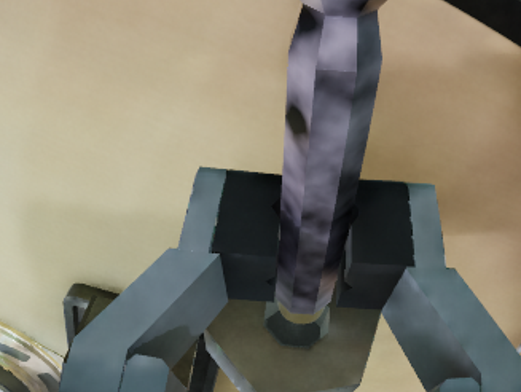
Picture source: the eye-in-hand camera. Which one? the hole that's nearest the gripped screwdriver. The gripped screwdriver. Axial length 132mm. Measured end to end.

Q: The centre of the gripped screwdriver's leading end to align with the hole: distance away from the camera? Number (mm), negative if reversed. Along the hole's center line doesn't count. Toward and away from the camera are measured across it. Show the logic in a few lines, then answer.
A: Leading end at [301, 305], hole at [297, 317]
Gap along the axis ≈ 8.7 mm
Pushed straight in, it lands at [296, 319]
Its miss has a component of 2.7 px towards the camera
Scale that way ≈ 3.94 px/mm
Offset = 2.7 / 3.94 = 0.7 mm
Answer: 0.7

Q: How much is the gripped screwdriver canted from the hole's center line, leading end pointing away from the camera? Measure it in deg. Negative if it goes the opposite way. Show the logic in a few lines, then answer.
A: Leading end at [301, 305]
50 mm back along its center line: [326, 123]
If it were straight, that would be at [348, 149]
The difference has a component of 21.0 px away from the camera
At about 5.34 px/mm, that's 21.0 / 5.34 = 3.9 mm
Its back end leans asin(3.9 / 50) = 4° that way, so its leading end points towards the camera
Answer: -4
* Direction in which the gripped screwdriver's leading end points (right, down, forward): [0.00, 0.78, 0.63]
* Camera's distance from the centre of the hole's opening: 11.1 cm
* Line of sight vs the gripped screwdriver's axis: 29 degrees
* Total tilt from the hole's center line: 6 degrees
